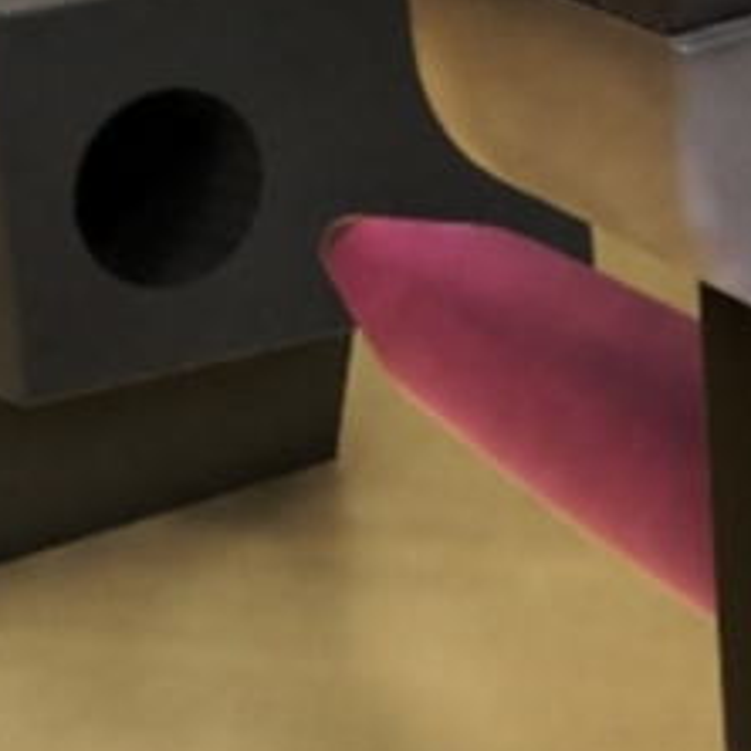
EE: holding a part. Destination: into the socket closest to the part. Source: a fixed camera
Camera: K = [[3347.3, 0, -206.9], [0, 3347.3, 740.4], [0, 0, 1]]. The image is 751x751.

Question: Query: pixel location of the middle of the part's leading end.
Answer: (341, 240)
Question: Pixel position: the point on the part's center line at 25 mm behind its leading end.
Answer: (589, 393)
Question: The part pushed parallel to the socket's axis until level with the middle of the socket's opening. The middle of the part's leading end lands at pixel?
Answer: (164, 198)
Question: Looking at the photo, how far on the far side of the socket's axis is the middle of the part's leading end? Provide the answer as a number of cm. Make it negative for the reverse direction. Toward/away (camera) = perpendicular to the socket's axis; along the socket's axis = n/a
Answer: -0.02
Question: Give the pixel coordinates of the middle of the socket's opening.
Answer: (169, 189)
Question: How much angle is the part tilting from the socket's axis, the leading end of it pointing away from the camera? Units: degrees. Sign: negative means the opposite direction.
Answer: 0
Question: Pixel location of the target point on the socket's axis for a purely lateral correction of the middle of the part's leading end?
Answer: (347, 230)
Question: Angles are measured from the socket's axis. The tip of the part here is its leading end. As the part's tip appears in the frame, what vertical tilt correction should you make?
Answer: Tip tilted down
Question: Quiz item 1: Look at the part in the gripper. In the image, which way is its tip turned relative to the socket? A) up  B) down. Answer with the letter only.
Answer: A
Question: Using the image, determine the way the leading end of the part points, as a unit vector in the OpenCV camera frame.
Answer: [-0.32, -0.41, 0.86]
